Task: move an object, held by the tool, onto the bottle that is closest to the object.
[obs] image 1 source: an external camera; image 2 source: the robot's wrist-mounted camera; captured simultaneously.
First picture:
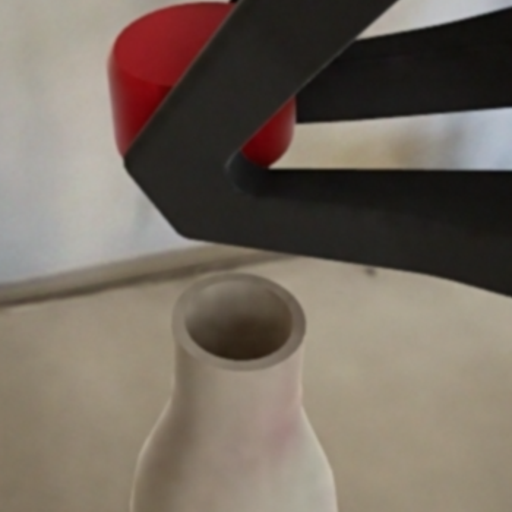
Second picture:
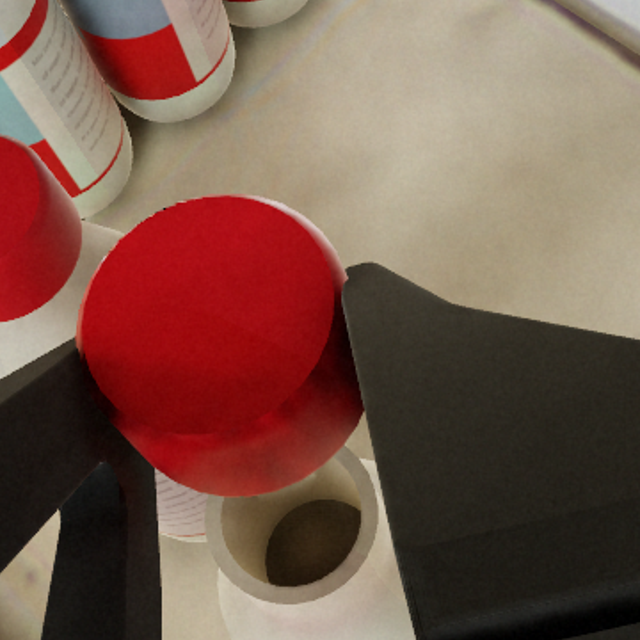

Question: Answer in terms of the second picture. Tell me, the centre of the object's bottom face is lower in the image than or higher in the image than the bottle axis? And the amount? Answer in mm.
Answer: higher, 6.7 mm
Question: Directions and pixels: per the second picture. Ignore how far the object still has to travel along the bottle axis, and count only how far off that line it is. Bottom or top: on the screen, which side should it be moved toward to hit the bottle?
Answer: bottom
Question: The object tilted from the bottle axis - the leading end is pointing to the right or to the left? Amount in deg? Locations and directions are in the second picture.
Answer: right, 2 deg
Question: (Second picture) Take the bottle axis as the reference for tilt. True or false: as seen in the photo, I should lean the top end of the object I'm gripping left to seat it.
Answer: False
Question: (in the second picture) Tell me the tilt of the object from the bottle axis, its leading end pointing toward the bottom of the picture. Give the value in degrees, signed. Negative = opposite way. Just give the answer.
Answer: +2
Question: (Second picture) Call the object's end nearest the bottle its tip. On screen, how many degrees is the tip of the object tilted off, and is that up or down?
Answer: 2°, down
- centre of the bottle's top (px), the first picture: (238, 319)
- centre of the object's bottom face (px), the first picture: (203, 130)
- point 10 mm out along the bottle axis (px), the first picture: (239, 273)
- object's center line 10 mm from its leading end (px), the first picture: (199, 69)
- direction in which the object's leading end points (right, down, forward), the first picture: [0.13, 0.79, 0.60]
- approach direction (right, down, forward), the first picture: [0.08, 0.80, 0.59]
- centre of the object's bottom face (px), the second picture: (245, 369)
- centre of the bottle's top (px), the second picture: (290, 514)
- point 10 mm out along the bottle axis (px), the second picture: (276, 495)
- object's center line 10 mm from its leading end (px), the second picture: (218, 329)
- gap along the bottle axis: 33.6 mm
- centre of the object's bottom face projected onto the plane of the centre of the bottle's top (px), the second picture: (298, 458)
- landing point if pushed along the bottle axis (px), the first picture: (203, 299)
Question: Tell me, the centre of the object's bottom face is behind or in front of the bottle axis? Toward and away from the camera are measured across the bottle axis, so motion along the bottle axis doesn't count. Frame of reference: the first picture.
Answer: behind
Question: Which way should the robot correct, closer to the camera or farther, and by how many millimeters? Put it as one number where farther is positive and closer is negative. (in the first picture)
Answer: -4.0 mm
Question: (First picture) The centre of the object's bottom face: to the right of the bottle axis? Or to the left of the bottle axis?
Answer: left
